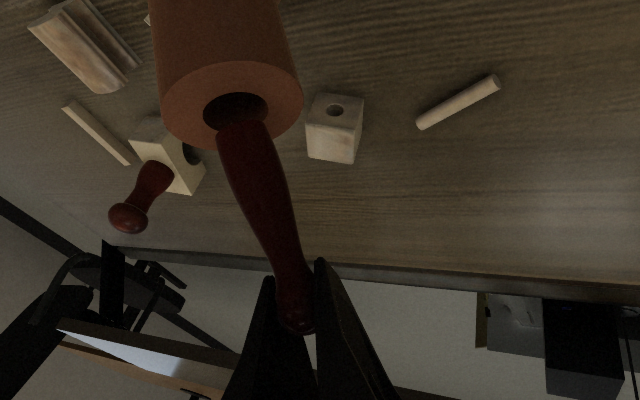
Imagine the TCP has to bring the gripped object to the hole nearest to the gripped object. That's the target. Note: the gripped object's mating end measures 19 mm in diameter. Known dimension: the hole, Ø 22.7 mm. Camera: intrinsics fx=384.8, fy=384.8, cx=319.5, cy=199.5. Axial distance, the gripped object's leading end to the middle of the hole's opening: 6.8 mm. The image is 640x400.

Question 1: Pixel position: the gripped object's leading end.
(239, 130)
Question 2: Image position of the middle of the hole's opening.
(236, 113)
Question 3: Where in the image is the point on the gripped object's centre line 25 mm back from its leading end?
(263, 198)
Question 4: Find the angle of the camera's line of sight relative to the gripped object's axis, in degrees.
69
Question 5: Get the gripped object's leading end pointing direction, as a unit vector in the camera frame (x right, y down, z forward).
[-0.35, -0.93, 0.13]
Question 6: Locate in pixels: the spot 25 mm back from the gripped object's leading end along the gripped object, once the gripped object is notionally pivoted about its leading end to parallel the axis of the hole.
(253, 195)
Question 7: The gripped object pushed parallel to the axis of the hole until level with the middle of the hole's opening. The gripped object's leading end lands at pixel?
(236, 114)
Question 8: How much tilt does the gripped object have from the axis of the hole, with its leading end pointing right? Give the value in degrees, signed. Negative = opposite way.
-8
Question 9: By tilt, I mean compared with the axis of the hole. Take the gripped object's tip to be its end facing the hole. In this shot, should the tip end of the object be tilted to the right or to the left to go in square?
It should be tilted to the right.
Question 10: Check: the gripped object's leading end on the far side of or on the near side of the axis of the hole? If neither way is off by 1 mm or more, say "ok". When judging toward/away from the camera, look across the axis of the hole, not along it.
ok
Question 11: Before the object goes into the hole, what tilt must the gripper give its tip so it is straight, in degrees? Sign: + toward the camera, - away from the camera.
-13°
